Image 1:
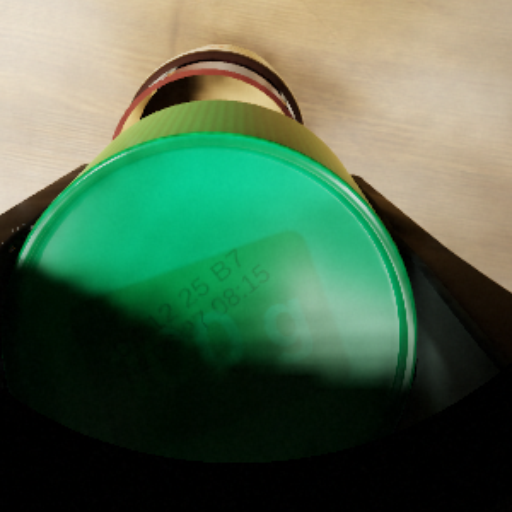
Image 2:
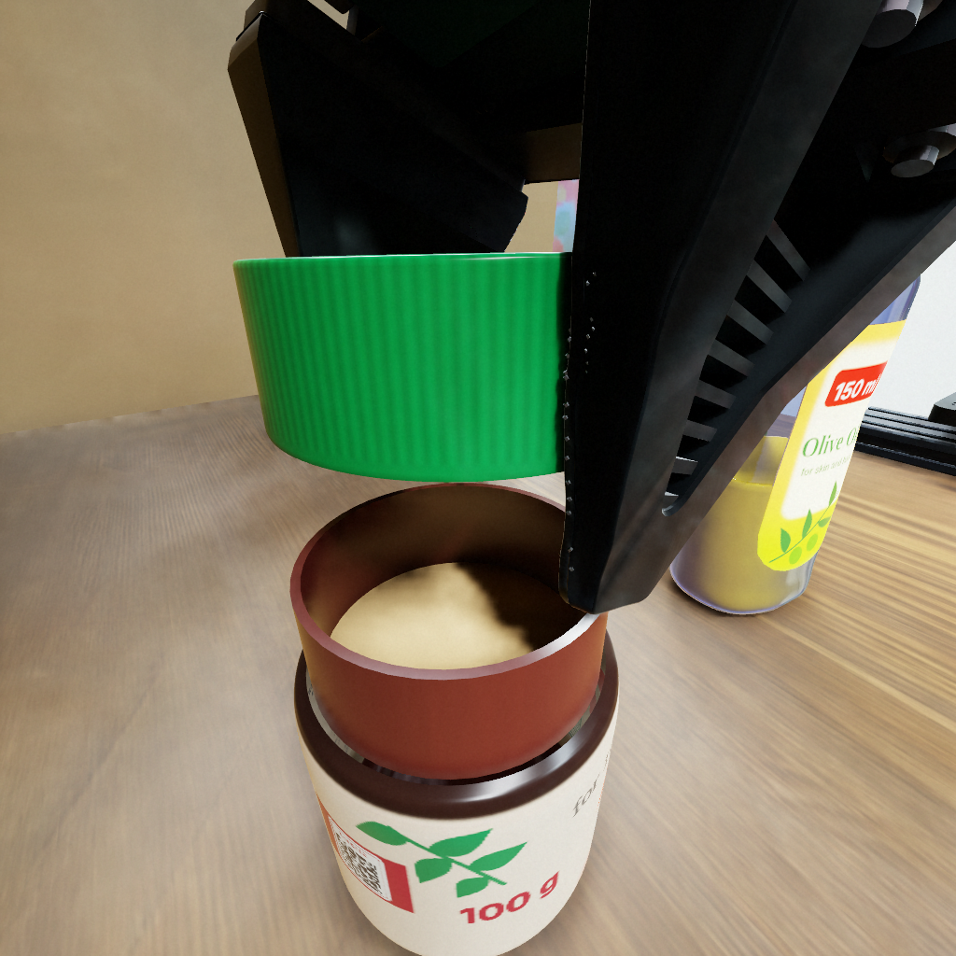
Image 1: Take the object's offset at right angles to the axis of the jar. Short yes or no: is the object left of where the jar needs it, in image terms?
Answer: No
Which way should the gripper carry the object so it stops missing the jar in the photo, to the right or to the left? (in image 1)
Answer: It should carry it to the left.
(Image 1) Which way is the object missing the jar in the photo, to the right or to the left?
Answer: It's missing it to the right.
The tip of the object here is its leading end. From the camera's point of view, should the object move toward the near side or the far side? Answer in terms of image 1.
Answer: Toward the near side.
